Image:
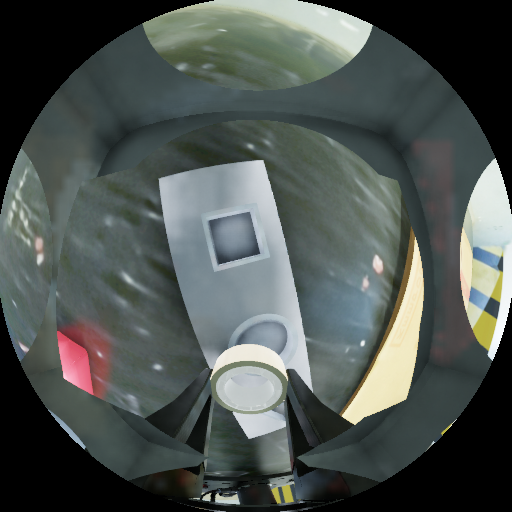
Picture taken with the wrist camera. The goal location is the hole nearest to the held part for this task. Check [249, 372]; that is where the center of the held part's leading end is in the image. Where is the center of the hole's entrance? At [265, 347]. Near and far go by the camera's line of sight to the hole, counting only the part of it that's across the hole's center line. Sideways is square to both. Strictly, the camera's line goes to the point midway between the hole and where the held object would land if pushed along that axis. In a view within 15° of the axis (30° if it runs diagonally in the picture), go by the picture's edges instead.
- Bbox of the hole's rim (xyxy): [234, 319, 293, 371]
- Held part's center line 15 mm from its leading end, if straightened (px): [255, 388]
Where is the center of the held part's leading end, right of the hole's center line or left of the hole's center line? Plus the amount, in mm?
Left, 16.2 mm
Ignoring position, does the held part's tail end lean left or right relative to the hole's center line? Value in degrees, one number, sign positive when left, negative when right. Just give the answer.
12
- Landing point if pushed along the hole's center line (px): [243, 357]
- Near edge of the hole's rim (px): [253, 323]
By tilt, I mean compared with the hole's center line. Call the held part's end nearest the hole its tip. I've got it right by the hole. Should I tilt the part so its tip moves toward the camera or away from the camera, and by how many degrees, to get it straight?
Tip toward the camera, 5°
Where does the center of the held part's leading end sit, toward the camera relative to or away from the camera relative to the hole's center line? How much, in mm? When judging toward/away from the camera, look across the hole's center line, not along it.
Away, 0.2 mm
